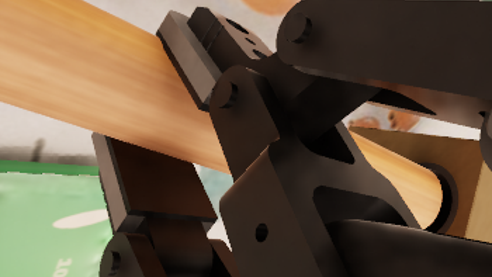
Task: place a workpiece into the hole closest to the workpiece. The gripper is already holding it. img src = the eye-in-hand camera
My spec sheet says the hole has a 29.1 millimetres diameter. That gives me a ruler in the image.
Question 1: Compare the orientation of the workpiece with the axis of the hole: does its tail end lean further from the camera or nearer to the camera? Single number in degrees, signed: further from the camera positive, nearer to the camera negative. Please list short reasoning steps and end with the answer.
If it were straight, the workpiece would be seen about 37° from end-on
It's seen about 40° from end-on
Its tail end leans 40 - 37 = 3° further from the camera, so its leading end points nearer to the camera
Answer: 3
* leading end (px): (416, 199)
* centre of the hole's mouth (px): (420, 202)
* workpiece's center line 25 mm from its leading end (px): (375, 183)
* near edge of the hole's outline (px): (449, 214)
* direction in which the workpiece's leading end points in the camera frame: [0.69, 0.37, 0.62]
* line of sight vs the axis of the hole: 37°
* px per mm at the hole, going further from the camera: 2.0
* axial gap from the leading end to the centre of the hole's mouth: 3.4 mm
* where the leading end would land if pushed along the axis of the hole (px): (421, 201)
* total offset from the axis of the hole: 0.4 mm
